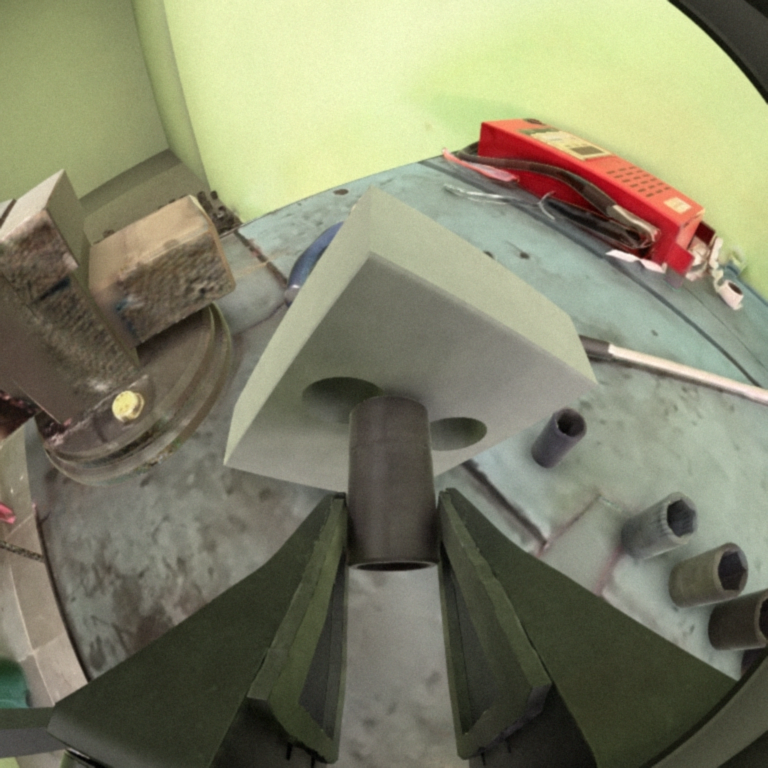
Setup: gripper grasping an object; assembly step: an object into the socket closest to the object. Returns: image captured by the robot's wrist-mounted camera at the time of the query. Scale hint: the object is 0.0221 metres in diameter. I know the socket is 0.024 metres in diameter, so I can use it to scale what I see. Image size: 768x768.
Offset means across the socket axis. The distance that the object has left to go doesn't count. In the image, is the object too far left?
No
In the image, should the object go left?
Yes
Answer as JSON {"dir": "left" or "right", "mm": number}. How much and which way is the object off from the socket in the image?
{"dir": "right", "mm": 12.5}
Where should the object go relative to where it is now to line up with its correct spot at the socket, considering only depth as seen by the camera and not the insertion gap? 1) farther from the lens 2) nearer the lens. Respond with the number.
2
